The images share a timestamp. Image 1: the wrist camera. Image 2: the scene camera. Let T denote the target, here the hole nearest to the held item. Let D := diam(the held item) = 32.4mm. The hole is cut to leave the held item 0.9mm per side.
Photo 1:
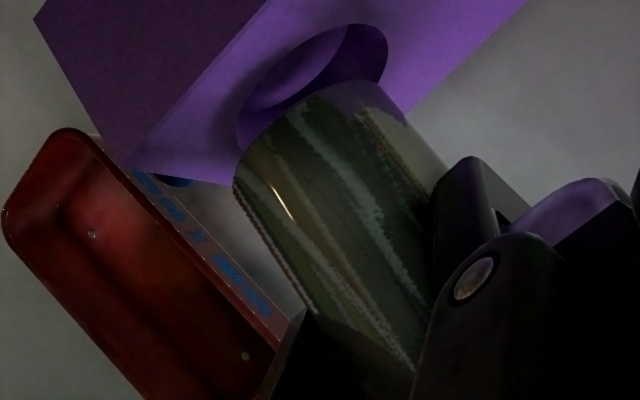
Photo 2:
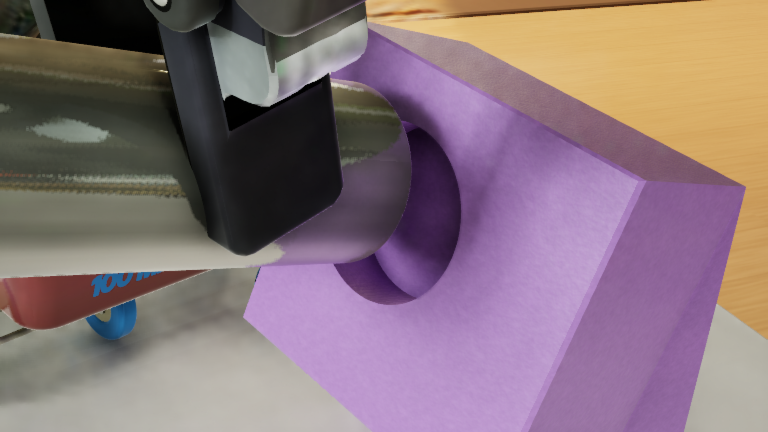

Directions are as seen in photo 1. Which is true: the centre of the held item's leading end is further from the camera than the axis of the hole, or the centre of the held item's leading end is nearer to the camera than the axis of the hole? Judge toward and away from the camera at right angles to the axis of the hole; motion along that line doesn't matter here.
Nearer

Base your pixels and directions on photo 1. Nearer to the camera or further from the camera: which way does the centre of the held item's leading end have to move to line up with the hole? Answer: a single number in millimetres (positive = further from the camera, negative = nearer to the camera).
3.9

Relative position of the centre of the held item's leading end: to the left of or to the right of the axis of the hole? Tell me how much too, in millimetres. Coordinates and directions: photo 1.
Left, 6.2 mm

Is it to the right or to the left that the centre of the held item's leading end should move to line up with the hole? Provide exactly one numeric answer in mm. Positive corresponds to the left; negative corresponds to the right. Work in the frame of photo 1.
-6.2
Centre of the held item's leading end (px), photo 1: (309, 145)
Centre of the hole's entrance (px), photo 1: (314, 96)
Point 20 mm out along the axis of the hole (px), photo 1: (376, 174)
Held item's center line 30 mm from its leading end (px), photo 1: (410, 281)
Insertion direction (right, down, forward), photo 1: [-0.55, -0.76, 0.36]
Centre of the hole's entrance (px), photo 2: (387, 212)
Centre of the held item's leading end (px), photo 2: (344, 172)
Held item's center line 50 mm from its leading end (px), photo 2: (103, 161)
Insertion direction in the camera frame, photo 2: [0.66, 0.00, 0.75]
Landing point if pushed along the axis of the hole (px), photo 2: (379, 174)
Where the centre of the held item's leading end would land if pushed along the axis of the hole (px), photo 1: (282, 109)

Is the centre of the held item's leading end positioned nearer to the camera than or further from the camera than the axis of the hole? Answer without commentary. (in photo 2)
Further
